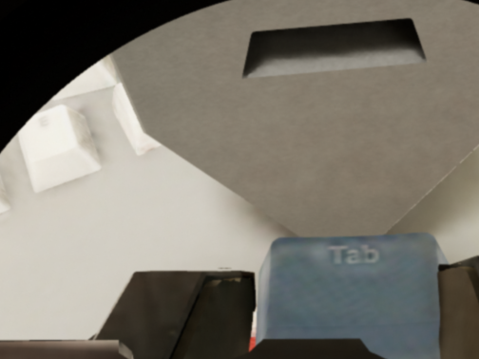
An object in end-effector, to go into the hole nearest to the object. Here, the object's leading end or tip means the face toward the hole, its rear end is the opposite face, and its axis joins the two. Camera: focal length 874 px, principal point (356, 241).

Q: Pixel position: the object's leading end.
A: (353, 247)
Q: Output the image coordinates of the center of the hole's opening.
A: (333, 48)
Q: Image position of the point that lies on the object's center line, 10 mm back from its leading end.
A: (355, 308)
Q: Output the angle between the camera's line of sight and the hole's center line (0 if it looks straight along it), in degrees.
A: 53
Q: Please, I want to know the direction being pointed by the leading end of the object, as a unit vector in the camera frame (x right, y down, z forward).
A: [-0.03, -0.82, 0.57]
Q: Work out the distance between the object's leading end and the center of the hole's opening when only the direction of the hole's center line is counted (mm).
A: 33.1
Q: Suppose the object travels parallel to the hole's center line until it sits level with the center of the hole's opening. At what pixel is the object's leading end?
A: (333, 57)
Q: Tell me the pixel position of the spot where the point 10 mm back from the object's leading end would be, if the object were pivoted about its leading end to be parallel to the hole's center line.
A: (360, 313)
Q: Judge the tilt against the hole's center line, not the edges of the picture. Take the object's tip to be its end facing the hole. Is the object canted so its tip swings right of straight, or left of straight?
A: Right
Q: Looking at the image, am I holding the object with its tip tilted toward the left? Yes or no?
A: No
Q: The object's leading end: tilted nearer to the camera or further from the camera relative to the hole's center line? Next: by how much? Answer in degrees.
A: 10° further
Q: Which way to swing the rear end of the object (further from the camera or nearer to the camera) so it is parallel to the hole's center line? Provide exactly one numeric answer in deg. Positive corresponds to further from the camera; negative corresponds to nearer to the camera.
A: 10
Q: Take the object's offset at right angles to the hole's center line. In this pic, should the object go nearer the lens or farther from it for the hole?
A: Nearer
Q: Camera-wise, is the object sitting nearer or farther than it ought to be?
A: farther
